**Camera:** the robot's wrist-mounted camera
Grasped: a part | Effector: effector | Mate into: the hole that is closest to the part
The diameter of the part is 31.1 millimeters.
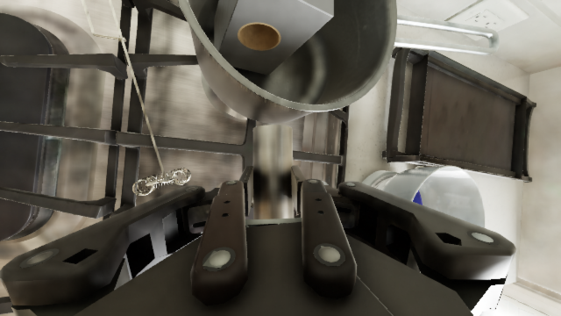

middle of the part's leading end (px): (272, 129)
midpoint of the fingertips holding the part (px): (273, 178)
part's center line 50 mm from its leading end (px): (273, 192)
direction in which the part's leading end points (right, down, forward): [-0.01, -1.00, 0.04]
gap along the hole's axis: 77.5 mm
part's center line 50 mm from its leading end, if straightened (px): (272, 192)
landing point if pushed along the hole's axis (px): (272, 30)
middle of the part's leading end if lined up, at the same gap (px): (259, 130)
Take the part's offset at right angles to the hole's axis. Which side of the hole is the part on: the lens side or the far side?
the lens side
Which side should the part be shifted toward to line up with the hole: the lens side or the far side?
the far side
